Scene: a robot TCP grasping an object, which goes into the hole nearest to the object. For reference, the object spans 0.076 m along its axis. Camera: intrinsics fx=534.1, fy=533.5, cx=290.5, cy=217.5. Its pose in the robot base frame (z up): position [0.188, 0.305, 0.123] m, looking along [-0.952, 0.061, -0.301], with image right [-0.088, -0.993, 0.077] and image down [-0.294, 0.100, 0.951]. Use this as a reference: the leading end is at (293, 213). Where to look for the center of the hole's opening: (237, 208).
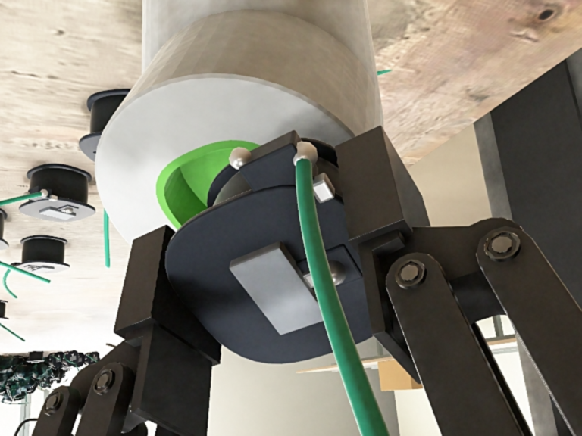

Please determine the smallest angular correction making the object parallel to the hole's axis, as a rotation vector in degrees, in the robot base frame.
[-2, -8, 3]

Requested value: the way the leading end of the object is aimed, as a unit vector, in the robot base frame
[-0.63, -0.09, -0.77]

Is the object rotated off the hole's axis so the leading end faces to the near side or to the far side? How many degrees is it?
Far side, 8°

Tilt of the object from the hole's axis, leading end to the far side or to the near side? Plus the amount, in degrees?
Far side, 8°

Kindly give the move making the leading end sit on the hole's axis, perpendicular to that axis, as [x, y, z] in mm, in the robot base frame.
[-11.7, 16.7, 4.2]

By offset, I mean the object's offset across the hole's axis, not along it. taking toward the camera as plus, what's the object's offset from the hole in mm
+17.1 mm

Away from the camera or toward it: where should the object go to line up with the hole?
Away from it
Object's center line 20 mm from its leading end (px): (282, 280)
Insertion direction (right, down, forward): [0.13, -0.67, 0.74]
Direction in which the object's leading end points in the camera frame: [0.09, -0.56, 0.82]
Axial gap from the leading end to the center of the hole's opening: 15.8 mm
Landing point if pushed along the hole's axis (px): (302, 165)
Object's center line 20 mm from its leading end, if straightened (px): (278, 291)
